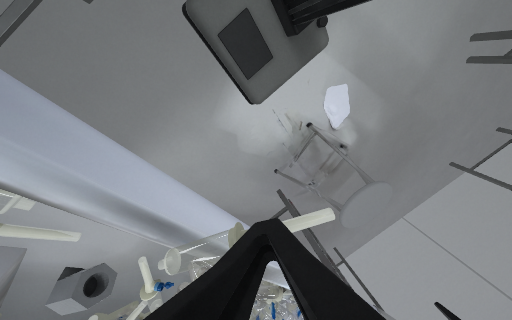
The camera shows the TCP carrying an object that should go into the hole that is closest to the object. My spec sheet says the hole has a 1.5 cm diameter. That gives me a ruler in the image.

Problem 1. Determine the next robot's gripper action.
Swing the object's back end 14 deg closer to the camera, pivoting on its leading end. Move the object 6.4 mm farther from the camera. Then guide it straight in.
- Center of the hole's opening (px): (96, 284)
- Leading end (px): (160, 264)
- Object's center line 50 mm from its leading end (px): (245, 239)
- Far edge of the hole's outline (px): (109, 280)
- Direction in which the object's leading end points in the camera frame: [-0.94, 0.32, 0.08]
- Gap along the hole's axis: 75.4 mm
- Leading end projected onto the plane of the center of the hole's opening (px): (85, 287)
